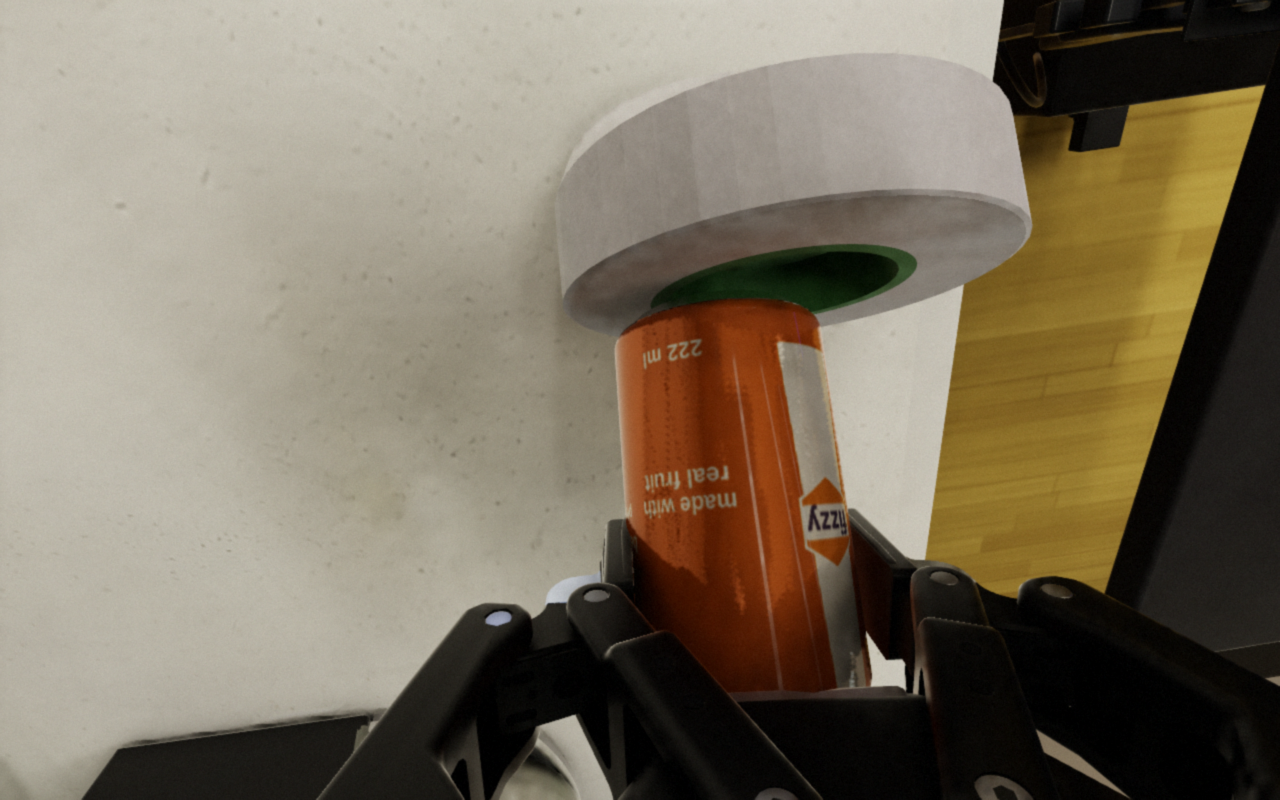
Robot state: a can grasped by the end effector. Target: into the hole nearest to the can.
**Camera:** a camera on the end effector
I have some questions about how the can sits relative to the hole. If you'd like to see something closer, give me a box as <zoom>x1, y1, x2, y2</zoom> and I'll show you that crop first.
<zoom>240, 40, 1000, 800</zoom>
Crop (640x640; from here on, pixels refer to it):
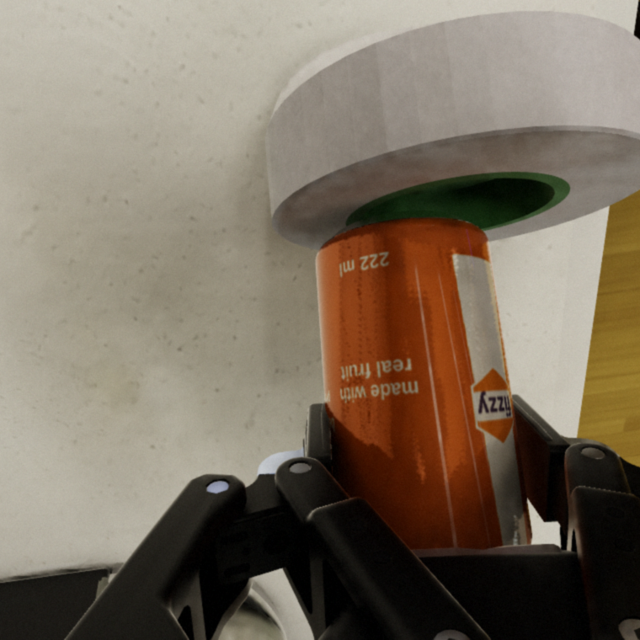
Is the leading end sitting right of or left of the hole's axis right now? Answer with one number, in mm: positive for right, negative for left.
-19
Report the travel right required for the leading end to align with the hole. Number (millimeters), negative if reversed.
19
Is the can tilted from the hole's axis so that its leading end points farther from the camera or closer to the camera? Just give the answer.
Farther
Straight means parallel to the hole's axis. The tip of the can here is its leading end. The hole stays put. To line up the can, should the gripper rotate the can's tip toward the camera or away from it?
Rotate the tip 6° toward the camera.
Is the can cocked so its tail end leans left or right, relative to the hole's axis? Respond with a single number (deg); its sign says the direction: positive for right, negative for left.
0
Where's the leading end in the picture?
[398, 237]
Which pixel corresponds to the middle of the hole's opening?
[452, 213]
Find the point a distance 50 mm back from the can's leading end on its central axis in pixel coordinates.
[414, 385]
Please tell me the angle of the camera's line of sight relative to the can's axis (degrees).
71°
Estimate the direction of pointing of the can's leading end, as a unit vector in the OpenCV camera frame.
[-0.07, -0.97, 0.21]
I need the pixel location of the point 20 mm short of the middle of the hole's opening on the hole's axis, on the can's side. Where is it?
[459, 272]
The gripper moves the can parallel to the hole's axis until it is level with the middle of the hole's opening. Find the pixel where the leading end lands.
[396, 221]
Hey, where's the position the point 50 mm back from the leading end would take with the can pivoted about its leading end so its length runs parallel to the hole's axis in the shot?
[415, 385]
